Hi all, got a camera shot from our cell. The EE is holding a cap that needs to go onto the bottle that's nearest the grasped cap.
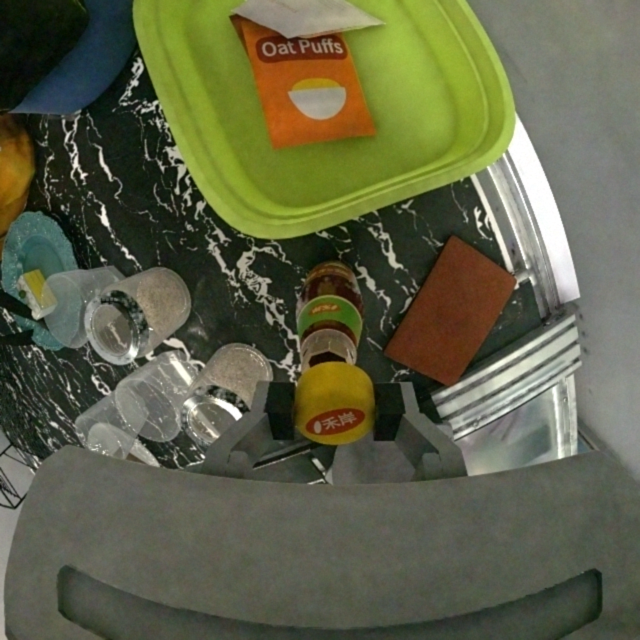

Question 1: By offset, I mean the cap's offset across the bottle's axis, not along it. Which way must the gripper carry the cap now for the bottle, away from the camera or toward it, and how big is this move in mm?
Away from the camera, 5.2 mm.

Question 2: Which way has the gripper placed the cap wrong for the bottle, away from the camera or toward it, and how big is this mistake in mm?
Toward the camera, 5.2 mm.

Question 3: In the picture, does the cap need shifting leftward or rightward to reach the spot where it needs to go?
It needs shifting leftward.

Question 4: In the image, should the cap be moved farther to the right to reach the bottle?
No

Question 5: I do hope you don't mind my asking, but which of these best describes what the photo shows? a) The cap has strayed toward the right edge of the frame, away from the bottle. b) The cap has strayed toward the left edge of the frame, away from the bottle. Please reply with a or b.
a

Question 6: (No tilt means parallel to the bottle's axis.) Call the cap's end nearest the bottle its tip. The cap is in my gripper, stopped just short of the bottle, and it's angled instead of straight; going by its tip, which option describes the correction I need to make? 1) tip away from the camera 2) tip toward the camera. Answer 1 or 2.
1

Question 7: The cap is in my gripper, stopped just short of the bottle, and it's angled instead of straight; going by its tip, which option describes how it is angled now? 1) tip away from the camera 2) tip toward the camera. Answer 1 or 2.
2

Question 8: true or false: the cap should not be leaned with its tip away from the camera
false
